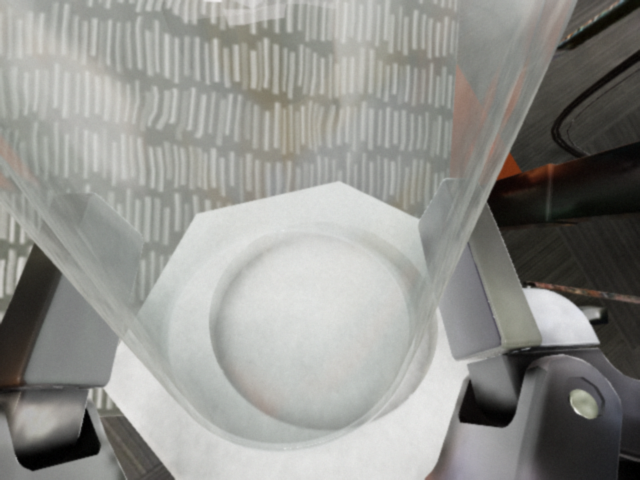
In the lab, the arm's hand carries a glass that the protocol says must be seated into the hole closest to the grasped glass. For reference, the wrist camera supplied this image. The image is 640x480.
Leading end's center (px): (291, 310)
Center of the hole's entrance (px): (324, 299)
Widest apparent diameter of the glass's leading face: 250 px
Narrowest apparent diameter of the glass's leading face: 221 px
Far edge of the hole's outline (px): (324, 221)
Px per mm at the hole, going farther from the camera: 2.3
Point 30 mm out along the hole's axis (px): (330, 248)
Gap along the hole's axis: 0.78 cm
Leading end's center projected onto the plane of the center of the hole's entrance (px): (292, 320)
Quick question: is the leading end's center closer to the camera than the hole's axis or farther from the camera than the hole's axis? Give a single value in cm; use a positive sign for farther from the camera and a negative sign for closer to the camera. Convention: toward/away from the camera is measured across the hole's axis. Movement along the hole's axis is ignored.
-0.90
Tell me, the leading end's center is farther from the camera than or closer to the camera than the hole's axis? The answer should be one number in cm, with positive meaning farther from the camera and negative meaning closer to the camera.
-0.90
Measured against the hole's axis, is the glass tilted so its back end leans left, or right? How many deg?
Left, 2°
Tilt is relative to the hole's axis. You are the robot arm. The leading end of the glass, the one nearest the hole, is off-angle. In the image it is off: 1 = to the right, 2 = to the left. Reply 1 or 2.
1
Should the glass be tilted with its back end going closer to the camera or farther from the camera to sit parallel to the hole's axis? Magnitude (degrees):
Closer, 3°
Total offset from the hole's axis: 1.47 cm
